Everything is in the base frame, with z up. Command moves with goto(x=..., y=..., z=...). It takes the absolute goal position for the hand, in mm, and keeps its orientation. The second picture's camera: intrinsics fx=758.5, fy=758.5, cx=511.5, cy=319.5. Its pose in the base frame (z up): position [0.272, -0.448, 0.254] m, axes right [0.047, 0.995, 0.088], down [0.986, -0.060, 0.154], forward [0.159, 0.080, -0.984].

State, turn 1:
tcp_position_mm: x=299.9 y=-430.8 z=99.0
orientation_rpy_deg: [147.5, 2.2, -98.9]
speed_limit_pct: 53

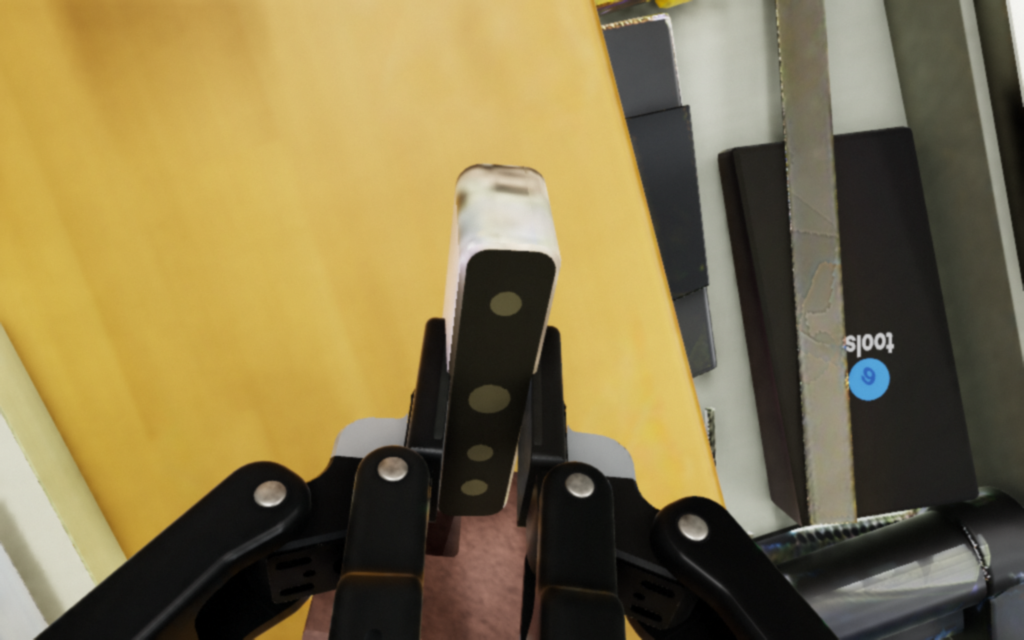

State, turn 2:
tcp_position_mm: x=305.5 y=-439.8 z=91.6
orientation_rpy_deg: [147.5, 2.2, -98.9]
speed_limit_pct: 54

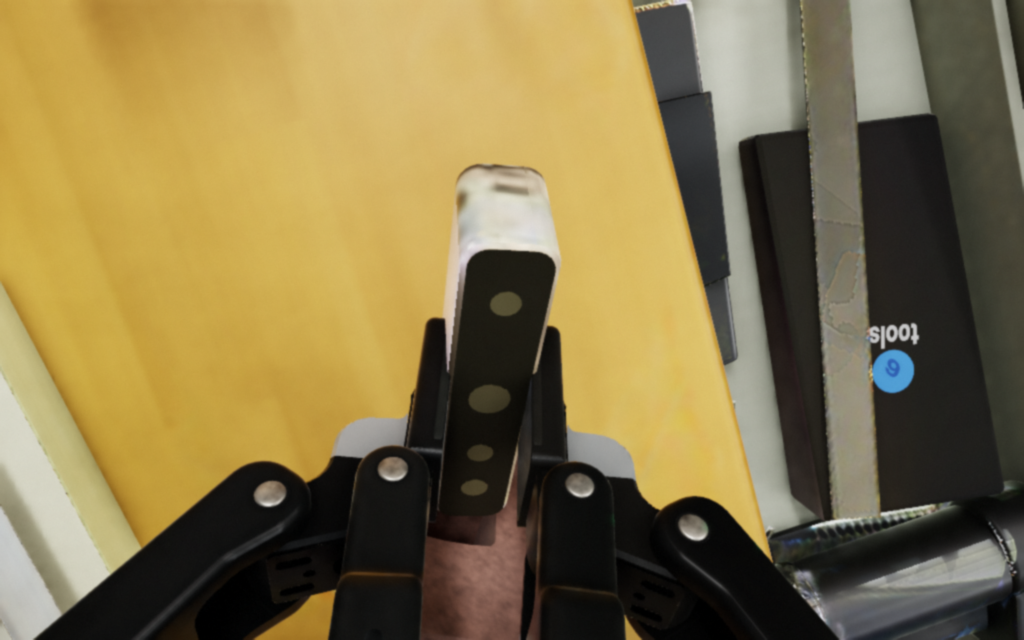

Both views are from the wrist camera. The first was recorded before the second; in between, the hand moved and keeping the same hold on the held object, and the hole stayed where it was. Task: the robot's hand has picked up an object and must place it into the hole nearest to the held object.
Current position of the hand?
x=305.5 y=-439.8 z=91.6

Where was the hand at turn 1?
x=299.9 y=-430.8 z=99.0

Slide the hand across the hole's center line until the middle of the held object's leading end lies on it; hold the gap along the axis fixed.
goto(x=306.6, y=-440.0, z=93.8)
